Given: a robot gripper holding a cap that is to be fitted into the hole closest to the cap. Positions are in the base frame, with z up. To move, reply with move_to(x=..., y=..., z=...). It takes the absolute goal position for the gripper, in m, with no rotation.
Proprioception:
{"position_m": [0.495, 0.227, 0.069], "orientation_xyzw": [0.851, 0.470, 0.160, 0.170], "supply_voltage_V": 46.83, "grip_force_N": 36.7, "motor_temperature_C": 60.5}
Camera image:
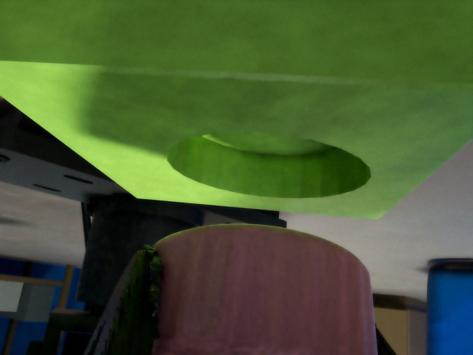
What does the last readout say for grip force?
36.7 N
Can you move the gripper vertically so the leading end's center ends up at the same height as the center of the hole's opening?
move_to(x=0.495, y=0.227, z=0.042)
